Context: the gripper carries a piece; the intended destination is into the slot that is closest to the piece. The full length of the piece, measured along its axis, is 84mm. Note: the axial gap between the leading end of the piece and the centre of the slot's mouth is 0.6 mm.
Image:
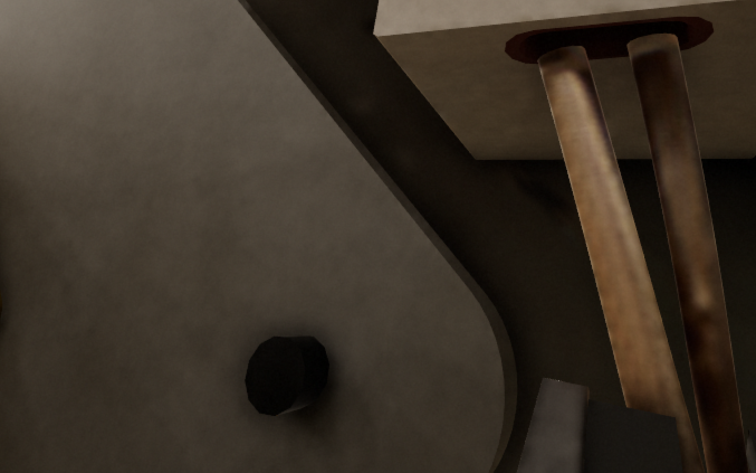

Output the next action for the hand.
Swing the piece's rear end 8° left and 6° to the far side, pivoting on its leading end. Then slide it straight in.

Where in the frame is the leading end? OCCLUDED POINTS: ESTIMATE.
[603, 45]

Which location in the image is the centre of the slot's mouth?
[601, 43]

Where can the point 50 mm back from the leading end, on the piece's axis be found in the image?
[686, 392]

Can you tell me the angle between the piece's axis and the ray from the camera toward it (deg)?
54°

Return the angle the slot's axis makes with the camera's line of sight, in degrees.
59°

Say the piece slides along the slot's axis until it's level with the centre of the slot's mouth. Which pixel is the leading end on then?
[603, 42]
